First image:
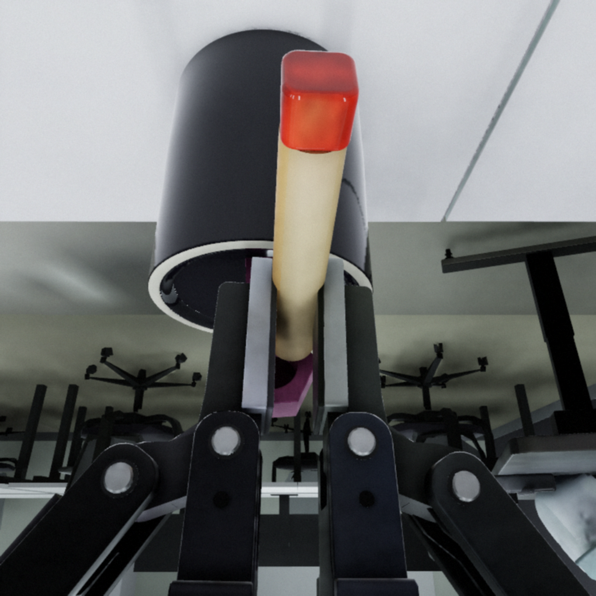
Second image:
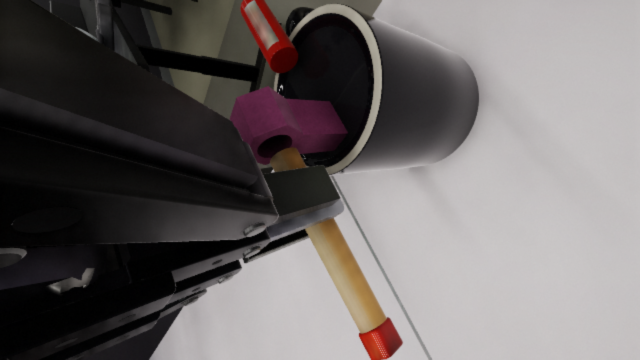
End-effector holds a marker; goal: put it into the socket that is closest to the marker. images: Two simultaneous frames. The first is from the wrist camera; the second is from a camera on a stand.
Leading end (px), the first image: (292, 340)
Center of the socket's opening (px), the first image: (271, 363)
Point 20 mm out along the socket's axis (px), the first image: (270, 338)
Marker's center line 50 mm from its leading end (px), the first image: (303, 229)
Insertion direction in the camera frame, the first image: [-0.03, 0.43, 0.90]
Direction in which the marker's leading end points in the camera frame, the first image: [-0.06, 0.52, 0.86]
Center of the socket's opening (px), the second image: (275, 146)
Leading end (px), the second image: (283, 156)
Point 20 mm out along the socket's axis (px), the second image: (293, 188)
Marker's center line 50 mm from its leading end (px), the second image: (340, 263)
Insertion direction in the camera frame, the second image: [-0.41, -0.83, 0.37]
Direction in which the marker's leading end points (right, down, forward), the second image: [-0.47, -0.83, 0.29]
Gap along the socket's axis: 1.0 mm
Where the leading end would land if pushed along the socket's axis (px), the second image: (283, 154)
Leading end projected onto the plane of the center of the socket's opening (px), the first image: (291, 341)
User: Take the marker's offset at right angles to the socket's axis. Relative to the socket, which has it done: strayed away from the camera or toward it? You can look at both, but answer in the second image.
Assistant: away
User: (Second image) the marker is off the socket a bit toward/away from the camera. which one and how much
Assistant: away, 8.6 mm
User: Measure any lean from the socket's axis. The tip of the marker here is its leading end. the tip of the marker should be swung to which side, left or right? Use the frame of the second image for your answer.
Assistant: right
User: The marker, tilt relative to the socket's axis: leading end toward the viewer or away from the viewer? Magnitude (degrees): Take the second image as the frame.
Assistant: Toward, 5 deg
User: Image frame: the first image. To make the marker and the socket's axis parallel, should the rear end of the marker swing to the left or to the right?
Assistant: Left
